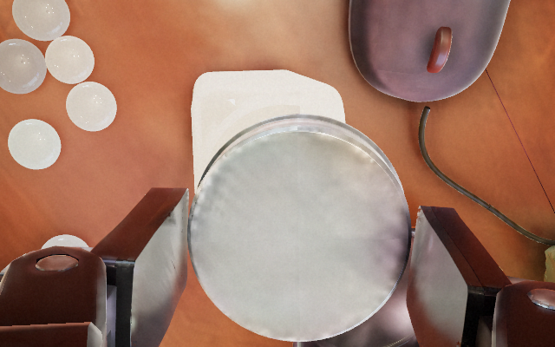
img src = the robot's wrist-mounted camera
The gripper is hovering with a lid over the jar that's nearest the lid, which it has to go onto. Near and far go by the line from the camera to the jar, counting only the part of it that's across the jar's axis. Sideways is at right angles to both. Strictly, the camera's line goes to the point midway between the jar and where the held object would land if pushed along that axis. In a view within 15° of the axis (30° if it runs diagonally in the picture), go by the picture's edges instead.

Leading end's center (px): (299, 220)
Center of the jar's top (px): (282, 183)
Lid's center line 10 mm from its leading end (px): (298, 237)
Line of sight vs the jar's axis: 17°
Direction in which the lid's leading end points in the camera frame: [0.04, -0.24, 0.97]
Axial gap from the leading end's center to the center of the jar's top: 22.9 mm
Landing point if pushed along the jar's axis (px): (282, 190)
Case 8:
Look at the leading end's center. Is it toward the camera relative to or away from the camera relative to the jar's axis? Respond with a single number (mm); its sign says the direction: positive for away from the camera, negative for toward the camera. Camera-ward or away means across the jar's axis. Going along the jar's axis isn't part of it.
1.7
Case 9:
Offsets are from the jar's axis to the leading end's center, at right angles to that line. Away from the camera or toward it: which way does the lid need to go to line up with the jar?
toward
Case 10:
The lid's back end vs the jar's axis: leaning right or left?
Left
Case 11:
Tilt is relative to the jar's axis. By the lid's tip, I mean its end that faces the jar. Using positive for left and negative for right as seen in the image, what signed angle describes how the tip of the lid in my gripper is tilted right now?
-9°
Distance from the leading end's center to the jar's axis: 1.8 mm
